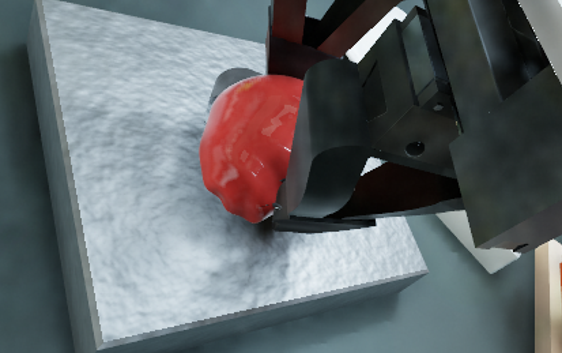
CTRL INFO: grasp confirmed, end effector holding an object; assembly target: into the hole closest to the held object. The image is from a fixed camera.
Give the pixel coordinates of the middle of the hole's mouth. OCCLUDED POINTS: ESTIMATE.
(277, 126)

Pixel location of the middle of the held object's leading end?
(275, 161)

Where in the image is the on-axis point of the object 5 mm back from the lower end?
(283, 154)

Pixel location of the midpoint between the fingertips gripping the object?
(280, 159)

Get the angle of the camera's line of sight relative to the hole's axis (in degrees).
47°

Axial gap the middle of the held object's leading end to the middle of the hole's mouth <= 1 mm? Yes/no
No

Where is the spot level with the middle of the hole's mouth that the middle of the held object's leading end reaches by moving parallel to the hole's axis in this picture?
(265, 175)

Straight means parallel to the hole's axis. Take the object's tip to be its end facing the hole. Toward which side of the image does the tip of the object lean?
Left

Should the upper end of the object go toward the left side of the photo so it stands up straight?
Yes

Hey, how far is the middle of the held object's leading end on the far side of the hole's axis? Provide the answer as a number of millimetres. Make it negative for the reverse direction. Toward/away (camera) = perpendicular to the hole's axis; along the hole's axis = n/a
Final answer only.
-23.9

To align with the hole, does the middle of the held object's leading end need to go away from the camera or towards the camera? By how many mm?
Away, 23.9 mm
